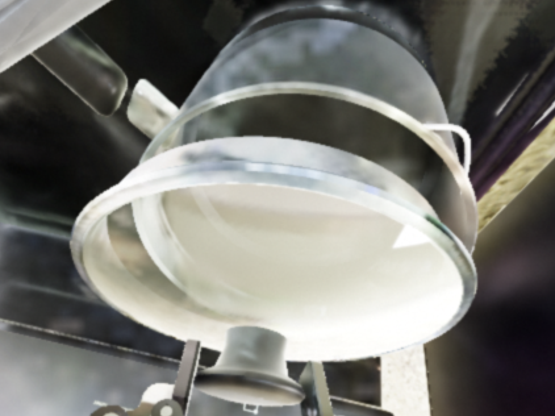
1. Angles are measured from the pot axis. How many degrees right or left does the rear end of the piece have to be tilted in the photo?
4° left.
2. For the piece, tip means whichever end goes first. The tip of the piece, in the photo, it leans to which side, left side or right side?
left
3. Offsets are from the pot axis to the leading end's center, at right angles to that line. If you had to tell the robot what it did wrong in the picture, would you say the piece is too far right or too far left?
I'd say it's too far left.
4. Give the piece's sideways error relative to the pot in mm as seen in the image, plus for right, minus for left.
-9.0 mm
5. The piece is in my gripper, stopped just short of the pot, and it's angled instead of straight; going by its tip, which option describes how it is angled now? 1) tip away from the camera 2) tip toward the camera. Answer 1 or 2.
2
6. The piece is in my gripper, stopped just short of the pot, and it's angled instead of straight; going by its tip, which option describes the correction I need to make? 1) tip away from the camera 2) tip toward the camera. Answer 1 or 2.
1
